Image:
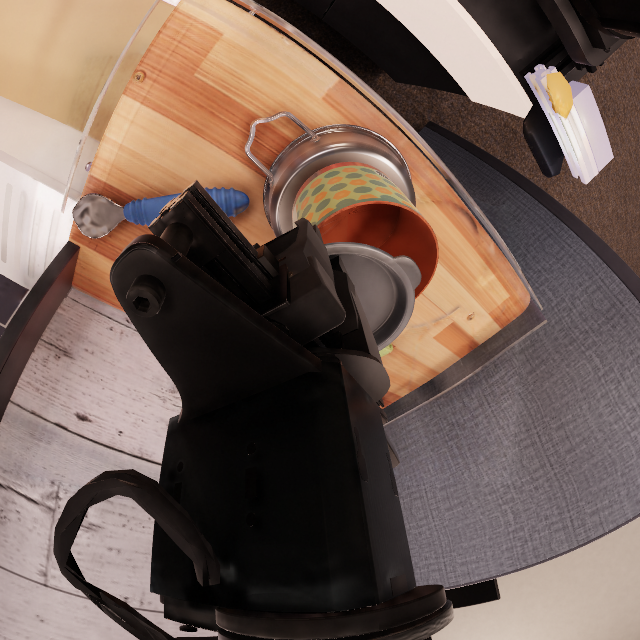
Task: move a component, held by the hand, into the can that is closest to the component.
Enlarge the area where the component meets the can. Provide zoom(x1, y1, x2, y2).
zoom(200, 80, 570, 450)
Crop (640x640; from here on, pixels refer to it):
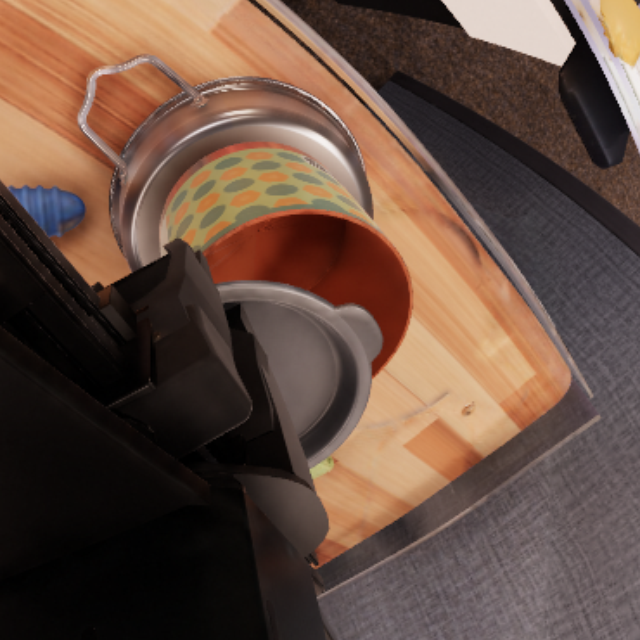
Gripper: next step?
Move the component 19 mm right and 6 mm toward the camera. Then push it straight in.
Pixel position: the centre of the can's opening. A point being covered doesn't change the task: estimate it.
(295, 325)
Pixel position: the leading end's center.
(234, 387)
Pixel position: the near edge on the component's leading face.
(203, 298)
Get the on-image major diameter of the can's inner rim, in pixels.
241 px
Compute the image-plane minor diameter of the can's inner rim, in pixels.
193 px
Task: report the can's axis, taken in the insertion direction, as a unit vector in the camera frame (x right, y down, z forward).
[-0.09, -0.70, 0.71]
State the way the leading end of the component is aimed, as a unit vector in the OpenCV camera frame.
[-0.10, -0.68, 0.72]
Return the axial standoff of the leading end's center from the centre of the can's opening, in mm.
10 mm
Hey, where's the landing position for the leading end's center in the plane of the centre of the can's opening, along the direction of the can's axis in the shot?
(229, 362)
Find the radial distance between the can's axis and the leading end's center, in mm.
20 mm
